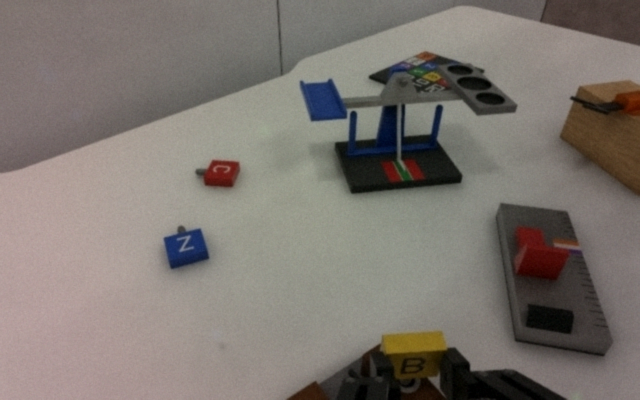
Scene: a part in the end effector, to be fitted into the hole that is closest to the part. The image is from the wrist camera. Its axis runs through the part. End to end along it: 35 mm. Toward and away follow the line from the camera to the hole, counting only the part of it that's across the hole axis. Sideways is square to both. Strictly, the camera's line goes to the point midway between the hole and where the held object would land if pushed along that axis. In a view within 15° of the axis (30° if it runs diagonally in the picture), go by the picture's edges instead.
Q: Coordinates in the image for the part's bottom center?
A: (404, 380)
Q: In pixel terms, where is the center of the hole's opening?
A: (405, 378)
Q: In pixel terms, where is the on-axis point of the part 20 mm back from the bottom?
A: (409, 359)
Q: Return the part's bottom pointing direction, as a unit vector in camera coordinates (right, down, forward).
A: [0.01, 0.74, 0.68]
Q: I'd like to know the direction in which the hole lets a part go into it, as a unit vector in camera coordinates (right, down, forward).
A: [-0.01, 0.78, 0.62]
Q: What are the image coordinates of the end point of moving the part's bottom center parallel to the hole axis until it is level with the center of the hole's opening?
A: (404, 381)
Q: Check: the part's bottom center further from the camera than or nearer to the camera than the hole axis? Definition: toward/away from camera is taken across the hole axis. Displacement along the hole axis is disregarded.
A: nearer
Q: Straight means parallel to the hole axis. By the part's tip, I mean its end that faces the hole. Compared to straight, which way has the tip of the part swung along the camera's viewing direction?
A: Away from the camera
